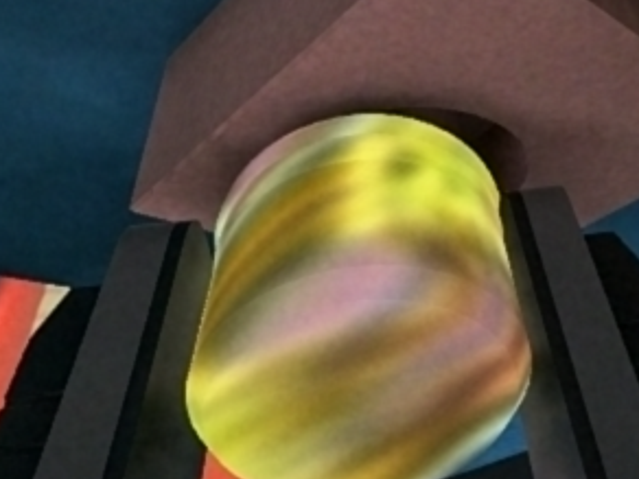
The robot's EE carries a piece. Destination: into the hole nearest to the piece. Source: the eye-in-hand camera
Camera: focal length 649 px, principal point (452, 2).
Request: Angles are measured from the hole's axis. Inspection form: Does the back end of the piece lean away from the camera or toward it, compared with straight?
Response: The back end leans 20° toward the camera.
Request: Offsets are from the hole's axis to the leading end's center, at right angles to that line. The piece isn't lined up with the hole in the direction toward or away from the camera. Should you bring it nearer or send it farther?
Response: Farther
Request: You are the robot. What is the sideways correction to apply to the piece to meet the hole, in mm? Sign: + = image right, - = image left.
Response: +5 mm
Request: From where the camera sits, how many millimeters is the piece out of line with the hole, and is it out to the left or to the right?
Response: 5 mm, to the left
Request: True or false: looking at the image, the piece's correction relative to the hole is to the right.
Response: True
